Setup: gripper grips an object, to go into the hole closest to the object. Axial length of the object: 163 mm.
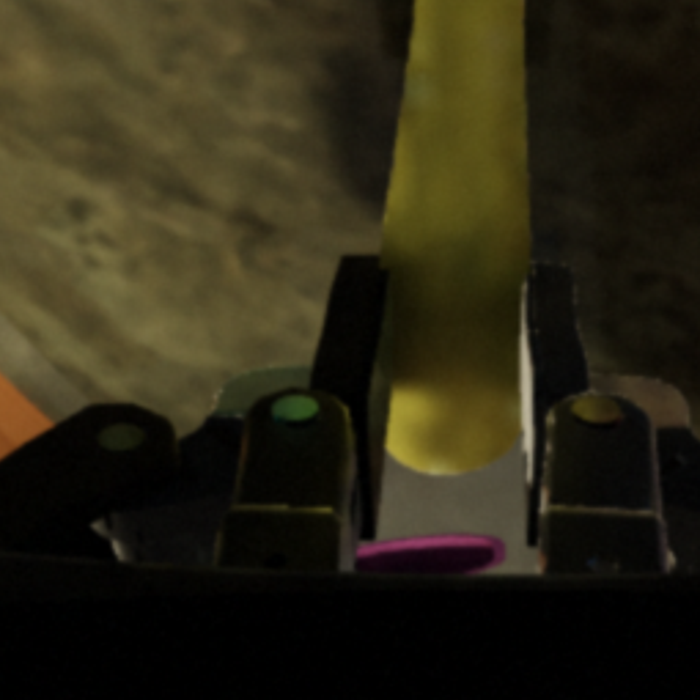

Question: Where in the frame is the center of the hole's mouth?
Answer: (413, 560)
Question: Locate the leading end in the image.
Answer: (450, 470)
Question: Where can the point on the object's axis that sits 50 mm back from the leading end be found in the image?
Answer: (445, 201)
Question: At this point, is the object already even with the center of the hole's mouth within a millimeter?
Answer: No
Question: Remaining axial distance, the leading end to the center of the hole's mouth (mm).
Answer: 29.3 mm
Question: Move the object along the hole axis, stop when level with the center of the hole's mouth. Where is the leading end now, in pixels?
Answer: (472, 579)
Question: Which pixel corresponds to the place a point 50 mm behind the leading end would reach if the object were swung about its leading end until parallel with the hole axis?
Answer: (404, 222)
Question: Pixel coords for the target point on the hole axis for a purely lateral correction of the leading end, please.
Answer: (386, 451)
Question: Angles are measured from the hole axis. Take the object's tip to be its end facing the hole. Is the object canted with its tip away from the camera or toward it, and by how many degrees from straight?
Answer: Tip toward the camera, 3.8°
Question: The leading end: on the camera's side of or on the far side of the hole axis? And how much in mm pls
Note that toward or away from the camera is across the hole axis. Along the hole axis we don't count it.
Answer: Camera's side, 6.4 mm
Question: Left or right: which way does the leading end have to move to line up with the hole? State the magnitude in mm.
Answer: Left, 9.0 mm
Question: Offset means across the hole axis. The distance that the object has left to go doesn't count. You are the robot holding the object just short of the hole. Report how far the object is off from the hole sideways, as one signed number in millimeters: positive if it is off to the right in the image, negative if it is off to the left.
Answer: +9.0 mm
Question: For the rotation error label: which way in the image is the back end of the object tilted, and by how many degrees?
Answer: Right, 6.7°
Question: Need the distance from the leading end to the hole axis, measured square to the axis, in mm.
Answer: 11.1 mm
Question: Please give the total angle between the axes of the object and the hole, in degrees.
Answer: 7.7°
